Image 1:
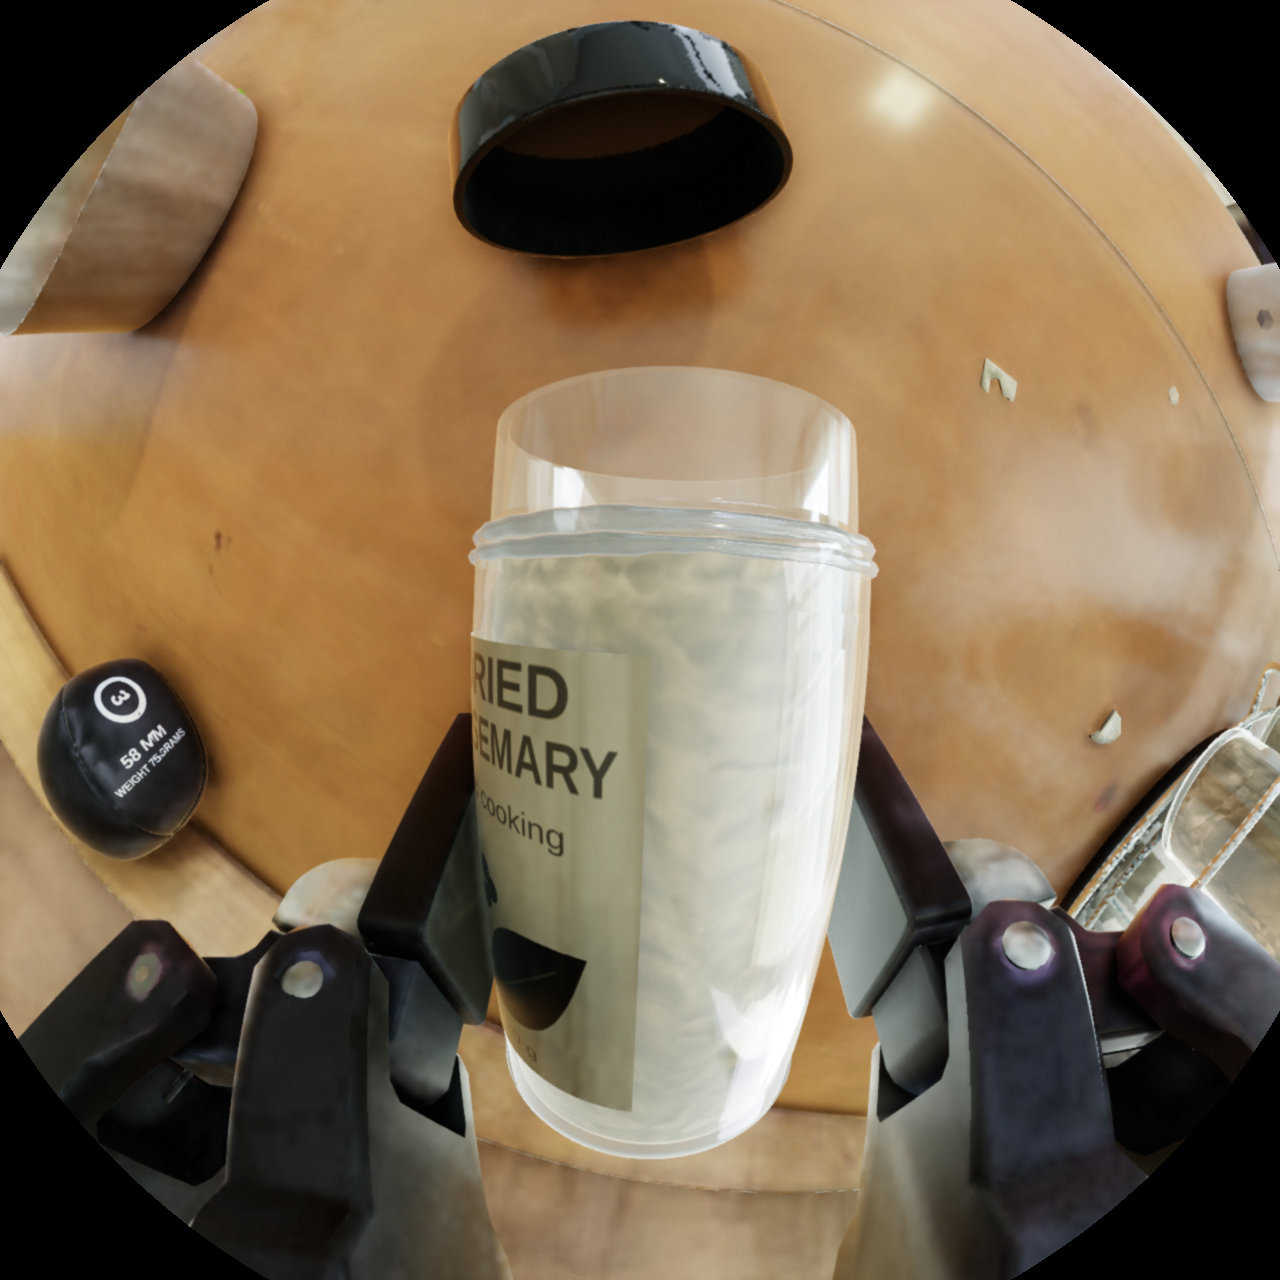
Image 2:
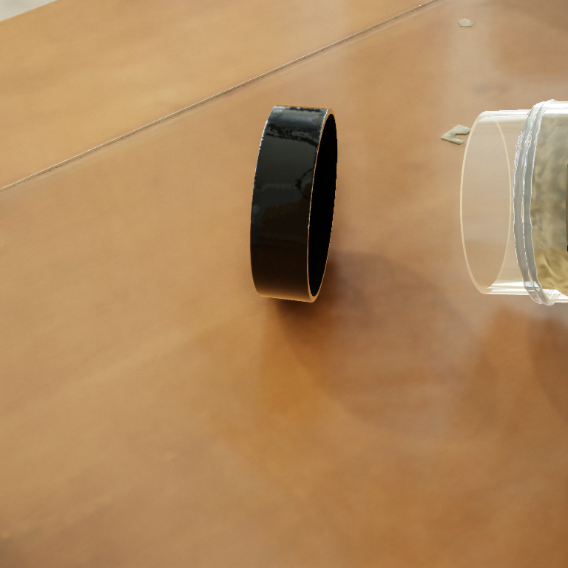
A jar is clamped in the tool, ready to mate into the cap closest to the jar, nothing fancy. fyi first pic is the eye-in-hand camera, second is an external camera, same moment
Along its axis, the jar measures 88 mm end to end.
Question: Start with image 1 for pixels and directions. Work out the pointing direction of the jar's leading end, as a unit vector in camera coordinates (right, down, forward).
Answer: [0.03, -1.00, -0.08]
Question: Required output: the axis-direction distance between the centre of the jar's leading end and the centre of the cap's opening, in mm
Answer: 36.5 mm
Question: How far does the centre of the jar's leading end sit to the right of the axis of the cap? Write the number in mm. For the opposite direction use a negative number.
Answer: 0.5
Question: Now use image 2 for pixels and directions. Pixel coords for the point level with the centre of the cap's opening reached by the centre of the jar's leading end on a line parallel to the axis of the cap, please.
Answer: (323, 187)
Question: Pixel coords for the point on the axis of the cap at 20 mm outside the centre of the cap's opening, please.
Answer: (411, 214)
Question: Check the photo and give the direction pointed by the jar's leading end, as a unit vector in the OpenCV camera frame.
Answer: [-0.90, -0.03, 0.44]
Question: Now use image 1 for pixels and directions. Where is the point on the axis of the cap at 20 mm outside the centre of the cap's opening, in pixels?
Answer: (650, 320)
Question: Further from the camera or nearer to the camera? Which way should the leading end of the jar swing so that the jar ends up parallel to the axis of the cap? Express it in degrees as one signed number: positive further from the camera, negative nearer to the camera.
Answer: -15
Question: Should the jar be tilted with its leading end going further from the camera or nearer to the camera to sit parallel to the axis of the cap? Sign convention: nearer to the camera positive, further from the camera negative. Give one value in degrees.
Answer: 15
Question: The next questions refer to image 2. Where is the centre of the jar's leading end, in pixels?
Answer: (487, 203)
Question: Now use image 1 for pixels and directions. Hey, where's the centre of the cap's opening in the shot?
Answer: (625, 191)
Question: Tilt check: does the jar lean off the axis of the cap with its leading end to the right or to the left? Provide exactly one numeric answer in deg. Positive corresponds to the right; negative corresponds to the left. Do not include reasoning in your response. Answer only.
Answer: 10
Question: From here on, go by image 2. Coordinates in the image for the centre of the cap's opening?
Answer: (323, 205)
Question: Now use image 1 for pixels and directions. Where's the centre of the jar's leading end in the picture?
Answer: (676, 442)
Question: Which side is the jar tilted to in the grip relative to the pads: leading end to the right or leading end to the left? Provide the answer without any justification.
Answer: right
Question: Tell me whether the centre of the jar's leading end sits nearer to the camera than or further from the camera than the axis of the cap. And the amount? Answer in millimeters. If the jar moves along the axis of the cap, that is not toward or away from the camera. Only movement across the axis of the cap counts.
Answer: nearer, 4.7 mm
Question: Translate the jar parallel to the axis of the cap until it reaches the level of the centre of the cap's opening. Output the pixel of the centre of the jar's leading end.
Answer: (626, 172)
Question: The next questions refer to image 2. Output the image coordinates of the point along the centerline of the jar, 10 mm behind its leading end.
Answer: (532, 202)
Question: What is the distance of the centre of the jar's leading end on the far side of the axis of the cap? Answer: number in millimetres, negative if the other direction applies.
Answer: -2.5
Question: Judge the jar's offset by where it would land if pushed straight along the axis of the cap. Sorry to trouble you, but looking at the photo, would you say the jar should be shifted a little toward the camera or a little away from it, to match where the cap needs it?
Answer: away
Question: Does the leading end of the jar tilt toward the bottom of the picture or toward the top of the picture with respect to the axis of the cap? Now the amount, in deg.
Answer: down, 5 degrees
